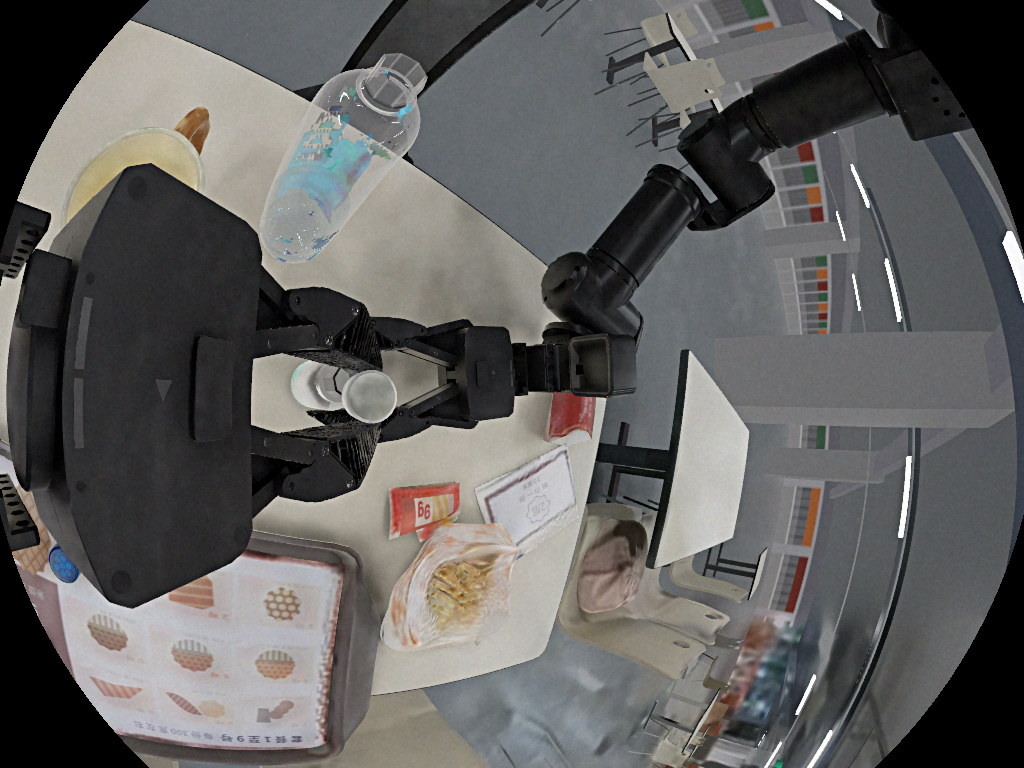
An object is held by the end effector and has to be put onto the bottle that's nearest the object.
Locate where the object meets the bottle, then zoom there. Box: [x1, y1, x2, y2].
[310, 330, 410, 430]
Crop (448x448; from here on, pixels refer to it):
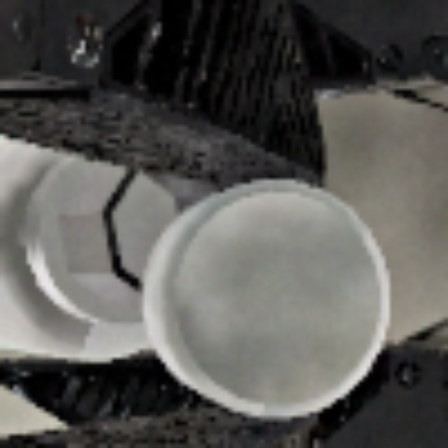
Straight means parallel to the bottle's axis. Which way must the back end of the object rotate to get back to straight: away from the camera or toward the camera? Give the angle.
Away from the camera, 12.7°
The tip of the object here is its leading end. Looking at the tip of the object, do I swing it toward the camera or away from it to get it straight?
Toward
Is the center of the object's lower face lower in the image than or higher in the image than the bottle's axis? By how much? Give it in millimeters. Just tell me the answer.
lower, 9 mm
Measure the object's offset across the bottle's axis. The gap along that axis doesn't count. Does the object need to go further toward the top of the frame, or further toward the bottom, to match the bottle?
Further toward the top
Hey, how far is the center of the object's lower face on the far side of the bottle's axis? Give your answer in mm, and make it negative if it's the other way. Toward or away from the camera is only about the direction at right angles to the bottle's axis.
+4
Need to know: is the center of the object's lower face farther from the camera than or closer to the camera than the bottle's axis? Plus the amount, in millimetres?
farther, 4 mm
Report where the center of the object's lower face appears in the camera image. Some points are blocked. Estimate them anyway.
(244, 297)
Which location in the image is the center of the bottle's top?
(176, 227)
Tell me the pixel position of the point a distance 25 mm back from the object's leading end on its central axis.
(277, 298)
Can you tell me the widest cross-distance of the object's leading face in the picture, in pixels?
213 px
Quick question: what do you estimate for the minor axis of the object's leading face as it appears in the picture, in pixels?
203 px
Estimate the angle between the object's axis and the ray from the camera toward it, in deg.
8.6°
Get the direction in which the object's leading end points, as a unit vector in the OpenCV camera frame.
[-0.53, 0.03, 0.85]
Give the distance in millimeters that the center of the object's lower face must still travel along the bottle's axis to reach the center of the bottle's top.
15 mm
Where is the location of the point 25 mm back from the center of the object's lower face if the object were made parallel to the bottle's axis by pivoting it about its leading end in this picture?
(322, 299)
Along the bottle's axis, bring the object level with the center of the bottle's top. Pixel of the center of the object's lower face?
(206, 296)
